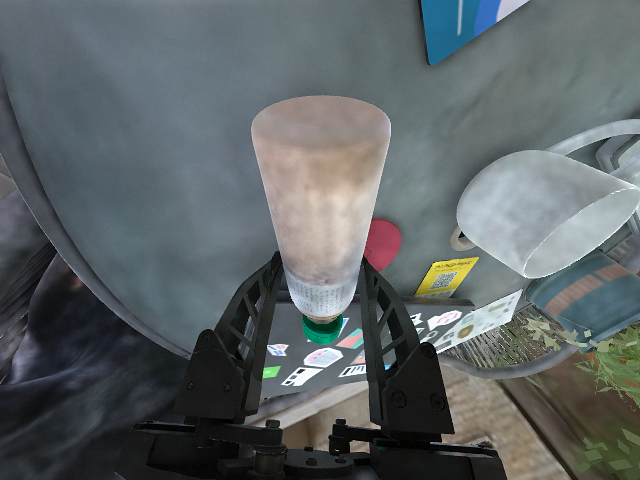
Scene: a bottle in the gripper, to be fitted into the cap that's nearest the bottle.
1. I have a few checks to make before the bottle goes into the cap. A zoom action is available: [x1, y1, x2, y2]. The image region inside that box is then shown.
[200, 180, 400, 380]
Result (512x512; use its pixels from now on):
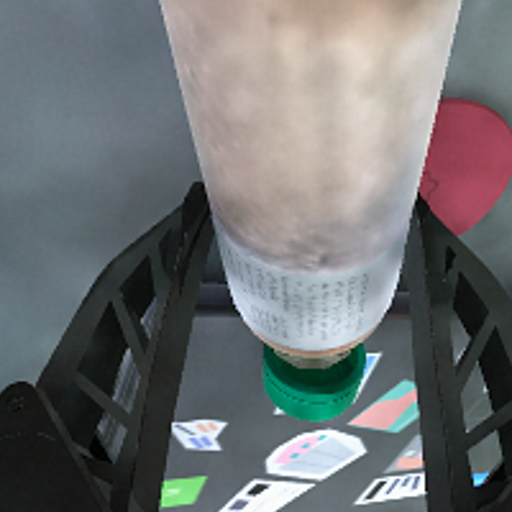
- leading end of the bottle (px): (312, 322)
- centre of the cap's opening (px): (315, 349)
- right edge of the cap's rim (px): (358, 357)
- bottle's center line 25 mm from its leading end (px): (312, 290)
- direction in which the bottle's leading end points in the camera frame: [0.01, 0.65, 0.76]
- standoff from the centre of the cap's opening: 20 mm
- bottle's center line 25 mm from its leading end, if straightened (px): (320, 270)
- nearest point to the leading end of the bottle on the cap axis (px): (320, 313)
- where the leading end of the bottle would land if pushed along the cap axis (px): (307, 358)
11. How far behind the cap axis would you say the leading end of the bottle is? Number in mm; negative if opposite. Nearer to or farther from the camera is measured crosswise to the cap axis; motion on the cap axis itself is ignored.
-5
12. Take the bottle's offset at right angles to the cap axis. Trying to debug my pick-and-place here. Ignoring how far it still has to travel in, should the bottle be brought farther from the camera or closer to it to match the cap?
Farther
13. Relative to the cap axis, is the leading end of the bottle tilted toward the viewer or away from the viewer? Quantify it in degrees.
20° away
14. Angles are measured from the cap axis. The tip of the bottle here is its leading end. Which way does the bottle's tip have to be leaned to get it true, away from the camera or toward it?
Toward
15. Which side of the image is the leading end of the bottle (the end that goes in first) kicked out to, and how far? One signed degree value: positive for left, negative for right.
-4°
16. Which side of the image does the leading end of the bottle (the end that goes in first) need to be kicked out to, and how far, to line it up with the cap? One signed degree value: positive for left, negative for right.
4°
